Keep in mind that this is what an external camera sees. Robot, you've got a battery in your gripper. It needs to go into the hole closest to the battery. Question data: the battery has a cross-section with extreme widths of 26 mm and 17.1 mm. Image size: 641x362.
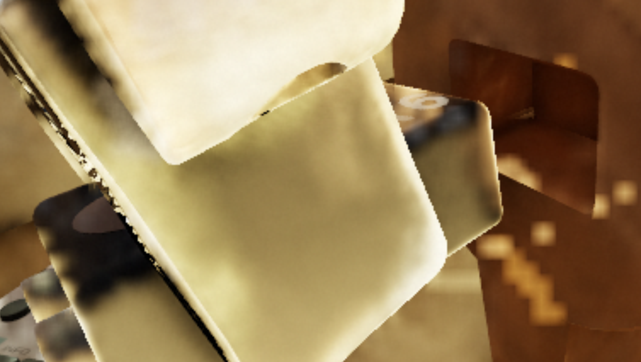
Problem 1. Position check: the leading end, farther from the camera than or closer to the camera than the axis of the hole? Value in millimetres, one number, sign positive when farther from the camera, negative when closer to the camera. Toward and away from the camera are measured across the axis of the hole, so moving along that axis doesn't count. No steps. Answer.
7.9
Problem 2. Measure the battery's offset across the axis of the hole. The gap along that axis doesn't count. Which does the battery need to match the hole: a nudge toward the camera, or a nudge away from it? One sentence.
It needs a nudge toward the camera.
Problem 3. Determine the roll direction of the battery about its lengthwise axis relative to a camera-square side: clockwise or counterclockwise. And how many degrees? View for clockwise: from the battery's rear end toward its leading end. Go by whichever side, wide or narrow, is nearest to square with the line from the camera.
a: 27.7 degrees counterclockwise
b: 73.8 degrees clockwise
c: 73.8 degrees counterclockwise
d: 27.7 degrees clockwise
d
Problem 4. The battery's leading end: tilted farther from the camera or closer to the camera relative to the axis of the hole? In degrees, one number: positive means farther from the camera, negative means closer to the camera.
3.2
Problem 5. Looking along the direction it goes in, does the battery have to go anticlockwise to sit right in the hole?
No
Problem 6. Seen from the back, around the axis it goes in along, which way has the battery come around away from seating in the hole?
Counterclockwise
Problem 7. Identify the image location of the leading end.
x=433, y=142
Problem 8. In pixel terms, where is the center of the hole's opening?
x=514, y=119
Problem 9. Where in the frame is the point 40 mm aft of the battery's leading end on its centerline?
x=133, y=291
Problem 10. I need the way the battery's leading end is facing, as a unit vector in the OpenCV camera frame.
[0.73, -0.34, 0.59]
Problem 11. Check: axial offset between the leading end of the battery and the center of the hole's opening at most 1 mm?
no
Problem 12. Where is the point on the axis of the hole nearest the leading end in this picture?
x=466, y=138
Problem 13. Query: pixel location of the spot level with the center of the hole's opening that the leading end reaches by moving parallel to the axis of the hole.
x=479, y=124
